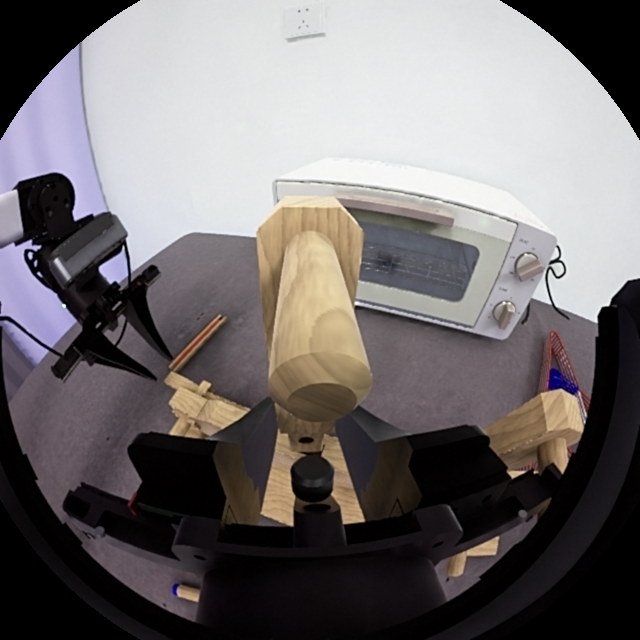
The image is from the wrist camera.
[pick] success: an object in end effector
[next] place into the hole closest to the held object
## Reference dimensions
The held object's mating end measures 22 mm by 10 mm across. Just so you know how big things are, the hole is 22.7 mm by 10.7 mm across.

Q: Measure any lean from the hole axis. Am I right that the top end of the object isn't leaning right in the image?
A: No

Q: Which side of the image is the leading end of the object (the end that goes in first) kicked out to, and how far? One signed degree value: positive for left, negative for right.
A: 5°

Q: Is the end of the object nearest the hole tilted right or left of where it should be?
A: left

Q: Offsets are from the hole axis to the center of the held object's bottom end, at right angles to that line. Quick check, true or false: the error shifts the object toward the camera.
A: True

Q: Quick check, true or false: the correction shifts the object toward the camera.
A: False

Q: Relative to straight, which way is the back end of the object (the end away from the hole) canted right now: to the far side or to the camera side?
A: Far side

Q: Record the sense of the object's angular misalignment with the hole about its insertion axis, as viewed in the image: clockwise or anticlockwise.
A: anticlockwise

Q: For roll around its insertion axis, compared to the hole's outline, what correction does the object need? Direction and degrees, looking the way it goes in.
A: Clockwise 22°
